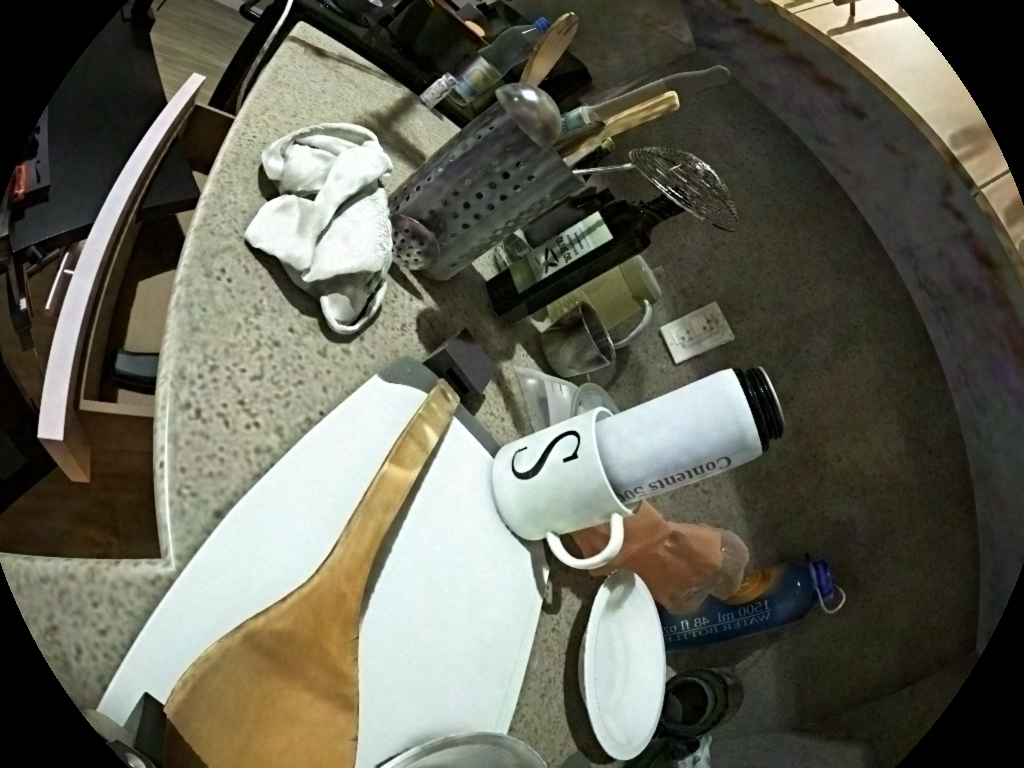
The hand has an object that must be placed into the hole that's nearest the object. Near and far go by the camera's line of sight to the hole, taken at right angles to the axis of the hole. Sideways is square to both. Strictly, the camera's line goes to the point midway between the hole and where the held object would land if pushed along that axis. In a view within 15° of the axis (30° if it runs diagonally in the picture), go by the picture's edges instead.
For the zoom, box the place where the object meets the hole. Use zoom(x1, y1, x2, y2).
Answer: zoom(370, 340, 500, 470)
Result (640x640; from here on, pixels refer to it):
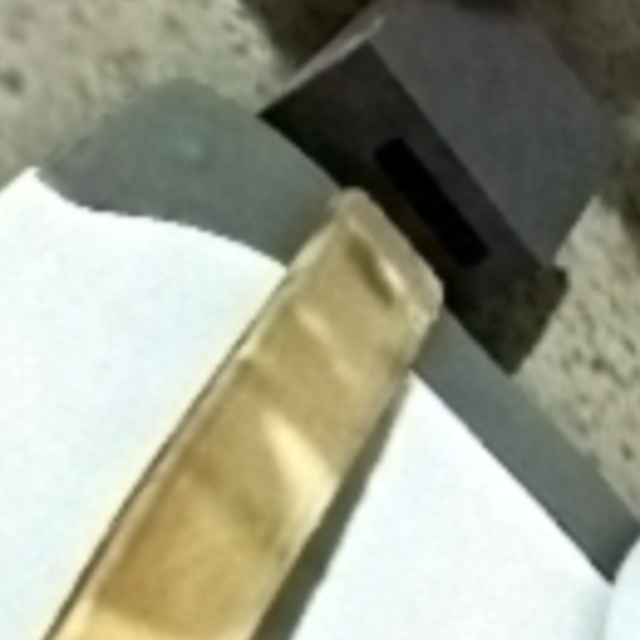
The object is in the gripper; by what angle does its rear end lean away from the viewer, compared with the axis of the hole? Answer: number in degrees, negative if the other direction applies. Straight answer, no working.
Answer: -15
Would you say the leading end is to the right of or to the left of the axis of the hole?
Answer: Left
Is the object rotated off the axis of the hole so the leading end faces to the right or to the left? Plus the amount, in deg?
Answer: Left, 3°
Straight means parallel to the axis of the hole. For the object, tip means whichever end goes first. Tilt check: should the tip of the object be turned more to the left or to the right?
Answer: right
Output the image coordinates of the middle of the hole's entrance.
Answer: (431, 204)
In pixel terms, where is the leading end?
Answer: (391, 243)
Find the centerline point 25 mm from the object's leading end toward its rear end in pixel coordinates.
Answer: (354, 304)
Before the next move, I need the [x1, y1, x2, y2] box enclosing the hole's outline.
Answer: [369, 134, 493, 271]
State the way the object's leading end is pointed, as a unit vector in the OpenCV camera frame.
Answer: [0.07, -0.36, 0.93]
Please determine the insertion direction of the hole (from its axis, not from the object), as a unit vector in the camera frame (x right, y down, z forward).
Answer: [0.27, -0.49, 0.83]
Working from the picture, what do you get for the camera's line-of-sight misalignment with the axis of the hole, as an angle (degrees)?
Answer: 38°
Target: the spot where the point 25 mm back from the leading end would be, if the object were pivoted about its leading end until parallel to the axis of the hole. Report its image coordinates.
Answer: (327, 324)
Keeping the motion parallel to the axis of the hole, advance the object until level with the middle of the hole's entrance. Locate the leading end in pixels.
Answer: (420, 205)
